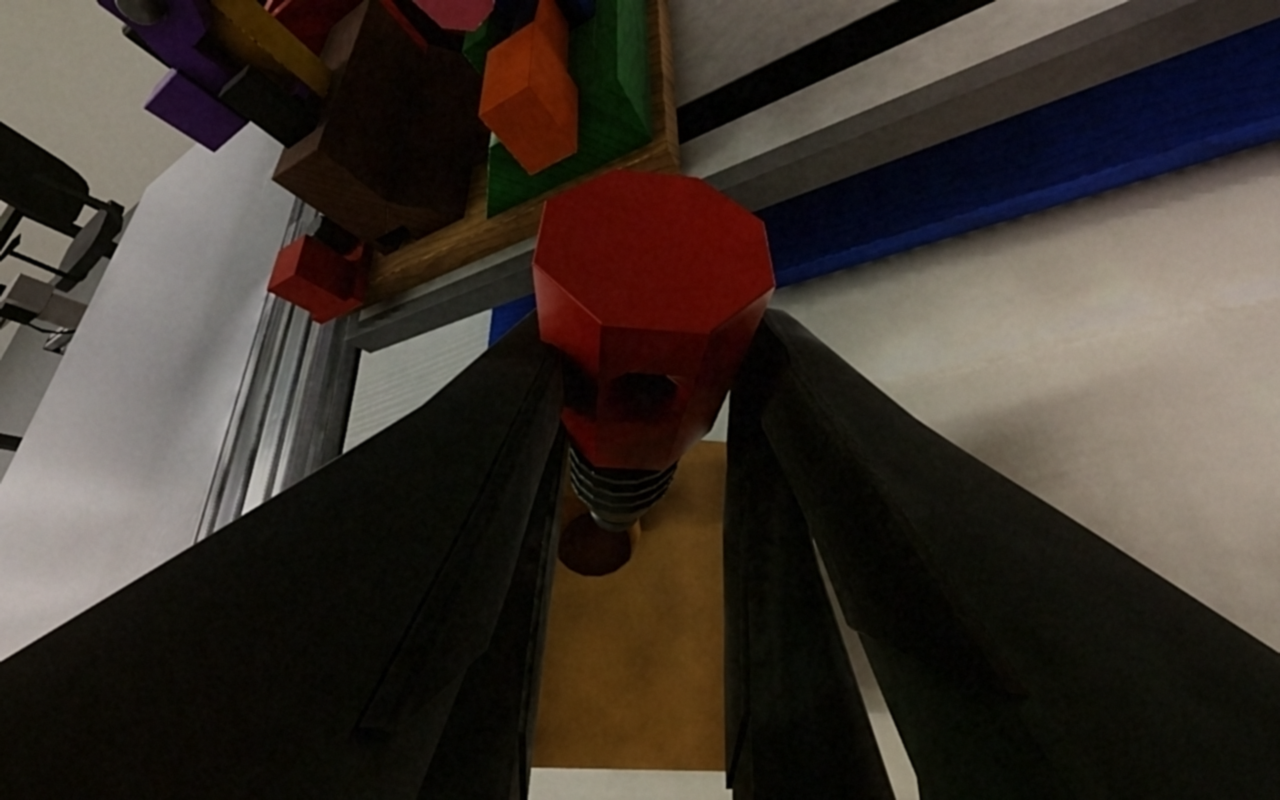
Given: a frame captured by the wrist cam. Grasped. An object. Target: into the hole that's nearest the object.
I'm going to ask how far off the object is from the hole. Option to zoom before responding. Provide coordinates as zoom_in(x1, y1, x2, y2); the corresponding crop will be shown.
zoom_in(410, 270, 820, 680)
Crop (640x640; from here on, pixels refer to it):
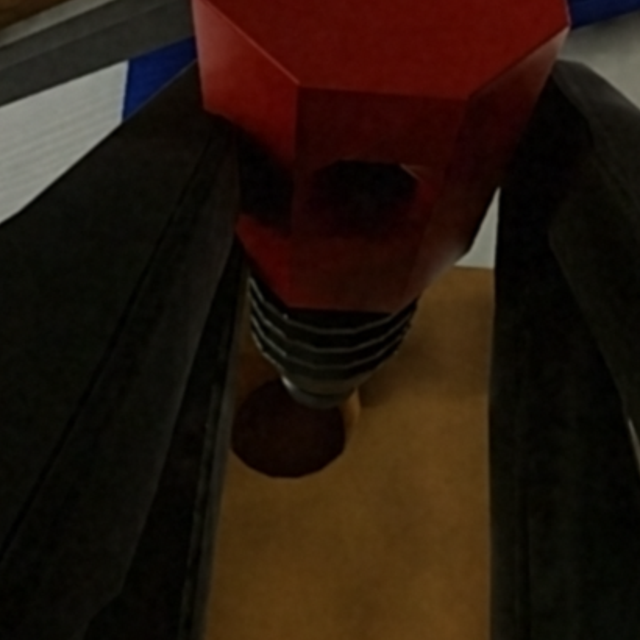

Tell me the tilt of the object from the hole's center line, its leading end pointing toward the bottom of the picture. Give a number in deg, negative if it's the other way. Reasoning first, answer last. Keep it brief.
Leading end at [320, 371]
50 mm back along its center line: [349, 183]
If it were straight, that would be at [341, 252]
The difference has a component of 71.8 px toward the top of the picture
At about 9.84 px/mm, that's 71.8 / 9.84 = 7.3 mm
Its tail end leans asin(7.3 / 50) = 8° that way, so its leading end points toward the bottom of the picture
Final answer: 8

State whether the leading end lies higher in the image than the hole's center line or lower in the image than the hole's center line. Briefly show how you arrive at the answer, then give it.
Leading end at [320, 371], hole at [289, 403]
Gap along the axis ≈ 1.4 mm
Pushed straight in, it lands at [320, 373]
Its miss has a component of 30.5 px toward the top of the picture
Scale that way ≈ 6.72 px/mm
Offset = 30.5 / 6.72 = 4.5 mm
Final answer: Higher
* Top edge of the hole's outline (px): [291, 333]
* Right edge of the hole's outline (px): [359, 404]
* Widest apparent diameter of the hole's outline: 145 px
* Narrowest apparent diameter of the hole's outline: 140 px
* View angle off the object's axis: 21 deg
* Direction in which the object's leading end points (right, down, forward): [-0.10, 0.54, 0.83]
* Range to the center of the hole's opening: 11.8 cm
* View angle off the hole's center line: 10 deg
